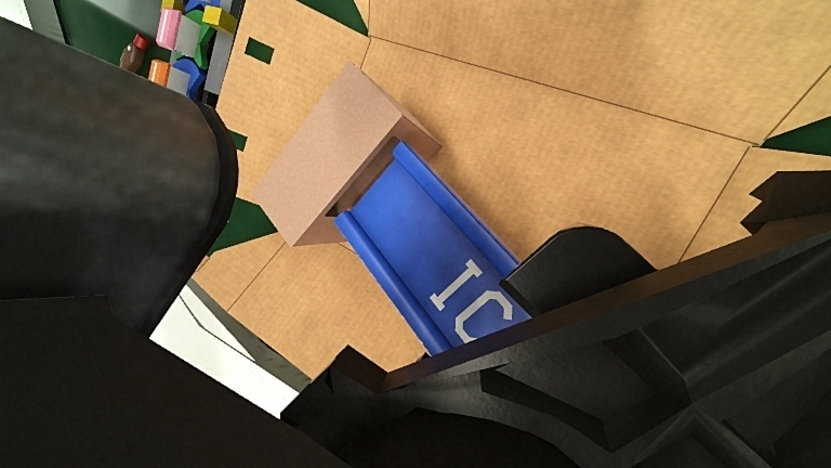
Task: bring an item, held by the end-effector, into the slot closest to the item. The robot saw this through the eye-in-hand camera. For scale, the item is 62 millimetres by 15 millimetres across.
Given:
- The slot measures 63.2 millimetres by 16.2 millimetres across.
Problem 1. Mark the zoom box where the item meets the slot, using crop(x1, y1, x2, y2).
crop(290, 100, 580, 390)
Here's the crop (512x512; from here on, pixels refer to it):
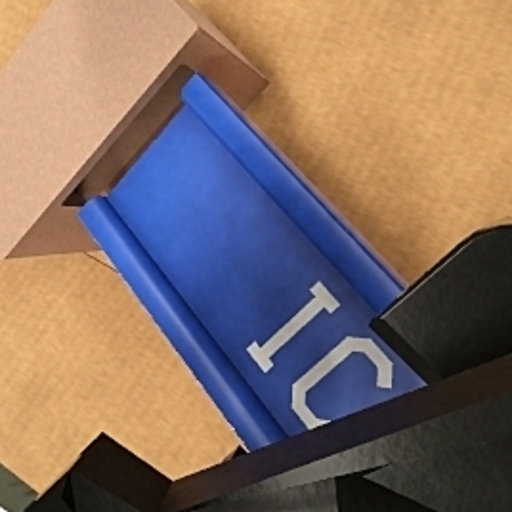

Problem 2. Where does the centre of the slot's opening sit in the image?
x=130, y=141

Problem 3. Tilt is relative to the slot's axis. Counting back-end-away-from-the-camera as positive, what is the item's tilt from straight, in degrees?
-6 degrees

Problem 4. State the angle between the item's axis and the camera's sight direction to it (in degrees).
58°

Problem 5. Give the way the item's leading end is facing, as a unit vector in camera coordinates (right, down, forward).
[-0.60, -0.72, 0.34]

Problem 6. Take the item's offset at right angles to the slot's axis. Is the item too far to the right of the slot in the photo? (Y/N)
Y

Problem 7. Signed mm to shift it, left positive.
1.8 mm

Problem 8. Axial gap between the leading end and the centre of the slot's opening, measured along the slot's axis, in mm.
7.5 mm

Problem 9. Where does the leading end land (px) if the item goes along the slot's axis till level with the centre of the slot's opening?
x=132, y=135

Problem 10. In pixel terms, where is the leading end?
x=146, y=151

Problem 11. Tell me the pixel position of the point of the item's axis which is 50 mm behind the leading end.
x=239, y=262

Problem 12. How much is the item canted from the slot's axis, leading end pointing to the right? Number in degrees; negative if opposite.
1

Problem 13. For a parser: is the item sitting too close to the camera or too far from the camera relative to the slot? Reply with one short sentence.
It is too close to the camera.

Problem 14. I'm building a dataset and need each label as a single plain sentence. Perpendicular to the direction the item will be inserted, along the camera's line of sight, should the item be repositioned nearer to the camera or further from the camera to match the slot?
It should be repositioned further from the camera.

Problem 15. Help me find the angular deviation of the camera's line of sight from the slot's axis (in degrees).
63°

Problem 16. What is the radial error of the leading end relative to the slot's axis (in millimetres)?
2.9 mm
